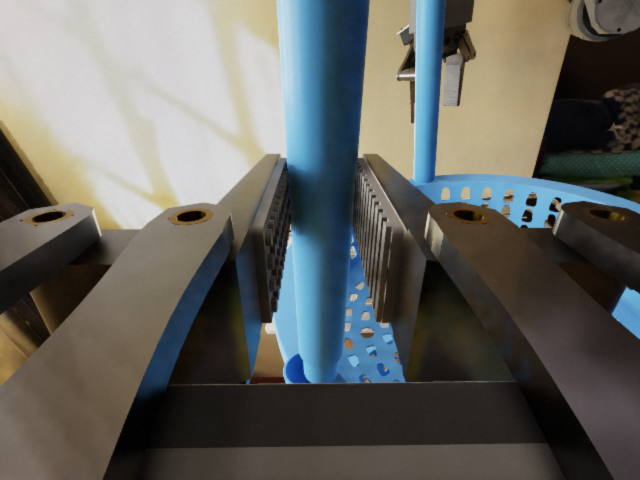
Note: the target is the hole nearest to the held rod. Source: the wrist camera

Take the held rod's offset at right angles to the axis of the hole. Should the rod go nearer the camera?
No
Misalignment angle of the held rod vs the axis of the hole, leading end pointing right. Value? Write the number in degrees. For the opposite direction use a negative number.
-7
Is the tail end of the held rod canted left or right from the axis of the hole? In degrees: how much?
Right, 7 deg
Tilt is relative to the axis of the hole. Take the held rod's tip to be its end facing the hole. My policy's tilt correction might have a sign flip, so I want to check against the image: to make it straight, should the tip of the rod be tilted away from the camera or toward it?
The tip should be tilted toward the camera.
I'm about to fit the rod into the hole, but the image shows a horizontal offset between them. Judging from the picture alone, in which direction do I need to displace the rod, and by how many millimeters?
Left, 8.0 mm.
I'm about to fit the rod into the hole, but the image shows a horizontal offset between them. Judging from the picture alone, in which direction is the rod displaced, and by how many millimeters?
Right, 8.0 mm.
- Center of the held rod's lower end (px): (320, 370)
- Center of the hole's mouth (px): (304, 367)
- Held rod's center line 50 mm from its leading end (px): (321, 302)
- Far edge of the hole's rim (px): (300, 353)
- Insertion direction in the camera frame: [0.14, 0.82, 0.55]
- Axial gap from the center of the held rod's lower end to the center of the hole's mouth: 3.3 mm
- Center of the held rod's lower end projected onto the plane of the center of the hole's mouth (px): (321, 374)
